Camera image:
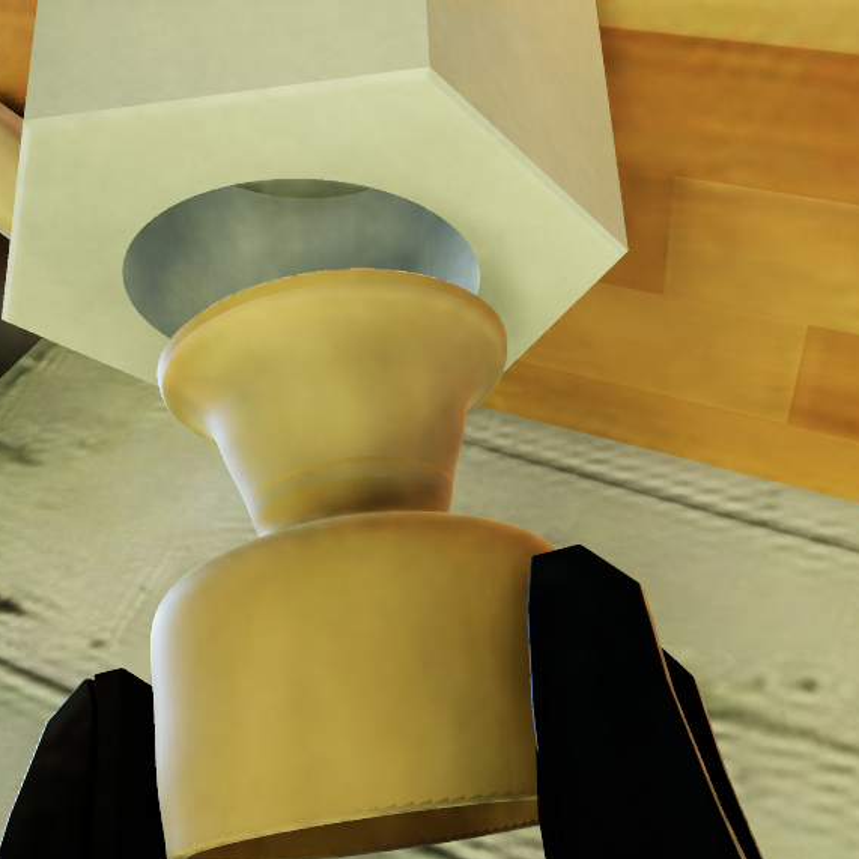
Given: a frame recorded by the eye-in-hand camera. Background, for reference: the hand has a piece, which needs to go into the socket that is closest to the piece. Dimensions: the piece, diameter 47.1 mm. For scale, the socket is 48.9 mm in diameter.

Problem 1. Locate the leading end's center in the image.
[334, 366]

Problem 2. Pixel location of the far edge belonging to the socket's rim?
[306, 371]

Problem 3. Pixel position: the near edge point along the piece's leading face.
[336, 265]

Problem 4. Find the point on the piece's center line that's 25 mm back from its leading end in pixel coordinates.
[358, 557]

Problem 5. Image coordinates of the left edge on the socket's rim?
[124, 288]

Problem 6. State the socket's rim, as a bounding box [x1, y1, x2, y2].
[122, 179, 479, 371]

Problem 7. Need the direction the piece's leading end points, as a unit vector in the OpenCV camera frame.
[-0.13, -0.91, 0.38]

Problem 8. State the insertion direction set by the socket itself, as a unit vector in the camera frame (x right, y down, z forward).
[-0.03, -0.93, 0.37]

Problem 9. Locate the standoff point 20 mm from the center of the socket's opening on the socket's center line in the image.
[303, 420]

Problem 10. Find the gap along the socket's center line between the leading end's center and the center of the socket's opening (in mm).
18

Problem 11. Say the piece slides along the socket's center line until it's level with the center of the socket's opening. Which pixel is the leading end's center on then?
[333, 242]

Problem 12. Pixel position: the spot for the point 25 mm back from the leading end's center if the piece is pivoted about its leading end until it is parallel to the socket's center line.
[337, 560]

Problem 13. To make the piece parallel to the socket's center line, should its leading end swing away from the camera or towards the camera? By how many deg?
1.4° towards

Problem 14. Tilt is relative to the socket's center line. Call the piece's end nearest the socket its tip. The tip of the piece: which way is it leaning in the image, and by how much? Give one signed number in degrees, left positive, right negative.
5.6°

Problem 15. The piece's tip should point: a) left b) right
b

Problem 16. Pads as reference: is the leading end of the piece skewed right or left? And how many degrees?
0.1° left

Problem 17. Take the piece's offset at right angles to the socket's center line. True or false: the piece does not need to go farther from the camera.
False
